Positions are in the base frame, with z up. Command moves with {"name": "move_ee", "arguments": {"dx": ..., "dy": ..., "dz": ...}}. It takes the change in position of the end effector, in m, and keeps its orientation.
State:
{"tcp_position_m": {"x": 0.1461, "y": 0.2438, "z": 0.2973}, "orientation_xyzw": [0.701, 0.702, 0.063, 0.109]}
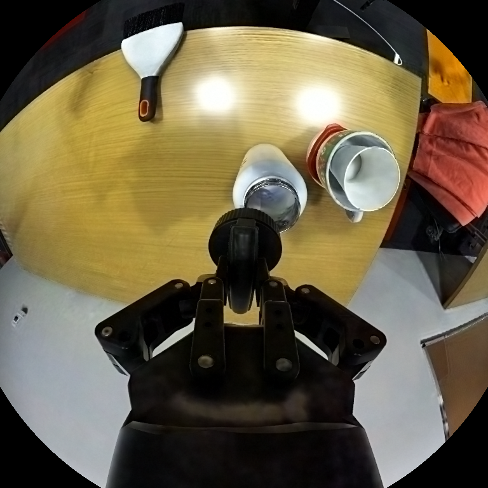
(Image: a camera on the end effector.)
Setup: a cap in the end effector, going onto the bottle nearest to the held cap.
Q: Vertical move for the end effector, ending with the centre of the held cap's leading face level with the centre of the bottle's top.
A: {"name": "move_ee", "arguments": {"dx": 0.0000, "dy": 0.0000, "dz": -0.0201}}
